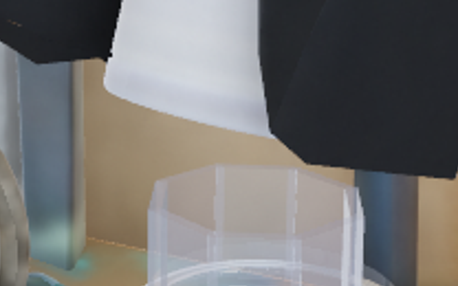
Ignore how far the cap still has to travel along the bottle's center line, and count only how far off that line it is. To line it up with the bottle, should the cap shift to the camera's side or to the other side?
the other side

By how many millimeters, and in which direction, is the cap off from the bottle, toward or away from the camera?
1.6 mm toward the camera

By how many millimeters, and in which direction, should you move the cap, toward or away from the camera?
1.6 mm away from the camera

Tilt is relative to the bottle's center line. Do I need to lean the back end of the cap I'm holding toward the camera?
Yes.

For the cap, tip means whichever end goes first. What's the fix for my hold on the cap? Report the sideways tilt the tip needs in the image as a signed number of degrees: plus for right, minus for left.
11°

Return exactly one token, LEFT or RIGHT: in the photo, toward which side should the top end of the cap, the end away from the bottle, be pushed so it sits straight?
LEFT

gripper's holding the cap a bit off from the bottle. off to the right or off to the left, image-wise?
to the left
